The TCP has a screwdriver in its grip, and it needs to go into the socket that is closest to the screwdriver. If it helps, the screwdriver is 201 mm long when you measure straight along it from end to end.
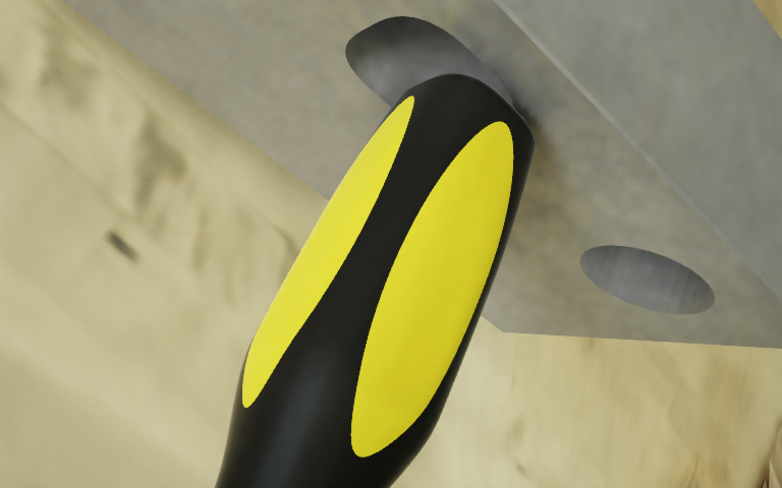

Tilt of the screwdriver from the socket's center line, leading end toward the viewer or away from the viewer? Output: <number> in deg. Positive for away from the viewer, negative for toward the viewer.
4.1
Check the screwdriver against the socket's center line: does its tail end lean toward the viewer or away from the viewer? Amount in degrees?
Toward, 4.1°
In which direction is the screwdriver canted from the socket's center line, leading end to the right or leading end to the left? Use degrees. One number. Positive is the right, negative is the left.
-0.6
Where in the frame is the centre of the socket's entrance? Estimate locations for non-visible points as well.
(427, 81)
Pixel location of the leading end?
(471, 112)
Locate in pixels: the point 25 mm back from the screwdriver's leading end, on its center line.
(414, 230)
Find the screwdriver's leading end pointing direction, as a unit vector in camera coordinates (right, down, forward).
[0.40, -0.82, 0.41]
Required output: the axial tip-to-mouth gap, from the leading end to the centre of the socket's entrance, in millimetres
2 mm
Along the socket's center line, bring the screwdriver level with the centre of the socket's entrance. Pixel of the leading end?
(474, 104)
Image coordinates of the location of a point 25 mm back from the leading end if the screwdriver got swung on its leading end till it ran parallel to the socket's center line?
(410, 233)
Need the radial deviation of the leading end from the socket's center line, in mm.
9 mm
